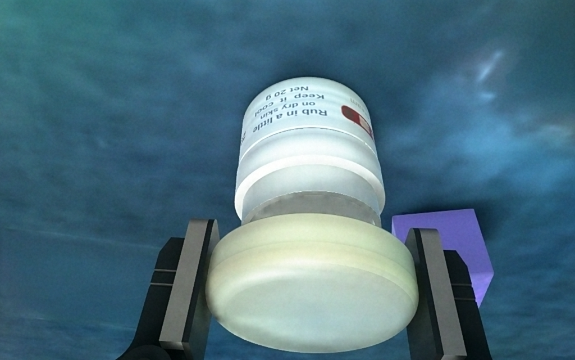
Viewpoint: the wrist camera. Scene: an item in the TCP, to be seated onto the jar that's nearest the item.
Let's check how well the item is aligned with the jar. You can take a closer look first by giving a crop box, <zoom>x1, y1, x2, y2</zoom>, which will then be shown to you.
<zoom>80, 10, 430, 360</zoom>
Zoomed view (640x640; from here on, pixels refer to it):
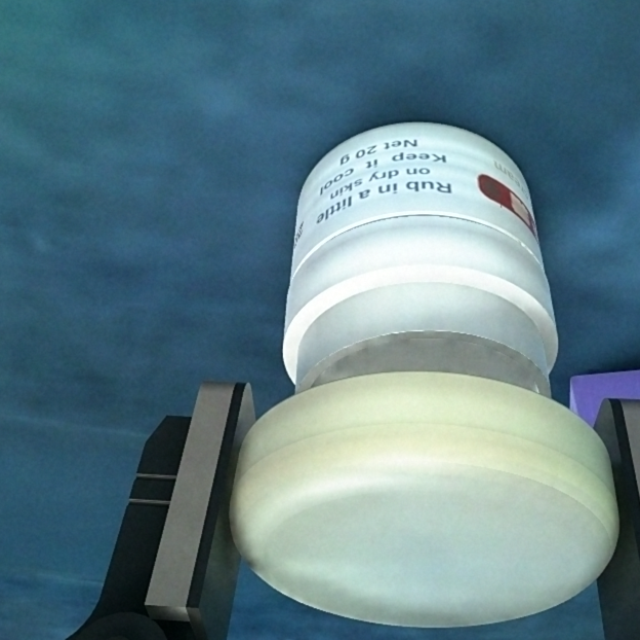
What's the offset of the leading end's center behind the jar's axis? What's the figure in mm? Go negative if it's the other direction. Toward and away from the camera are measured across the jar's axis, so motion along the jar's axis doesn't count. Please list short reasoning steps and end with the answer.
Leading end at [422, 477], jar at [422, 409]
Gap along the axis ≈ 18.0 mm
Pushed straight on, it lands at [418, 378]
Its miss has a component of 31.6 px toward the viewer
Scale that way ≈ 3.34 px/mm
Offset = 31.6 / 3.34 = 9.5 mm
Answer: -9.5
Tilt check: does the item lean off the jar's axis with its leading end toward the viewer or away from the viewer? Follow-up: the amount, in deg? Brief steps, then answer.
Leading end at [422, 477]
10 mm back along its center line: [421, 539]
If it were straight, that would be at [425, 539]
The difference has a component of 0.4 px toward the viewer
At about 3.02 px/mm, that's 0.4 / 3.02 = 0.1 mm
Its rear end leans asin(0.1 / 10) = 1° that way, so its leading end points away from the viewer
Answer: 1° away
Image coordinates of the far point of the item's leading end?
[426, 555]
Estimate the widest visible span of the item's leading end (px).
372
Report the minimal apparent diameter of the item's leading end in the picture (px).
186
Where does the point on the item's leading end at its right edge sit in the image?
[608, 479]
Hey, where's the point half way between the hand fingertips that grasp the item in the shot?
[422, 438]
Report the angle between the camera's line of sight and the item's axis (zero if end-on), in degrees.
61
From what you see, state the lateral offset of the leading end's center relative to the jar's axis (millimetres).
9.5
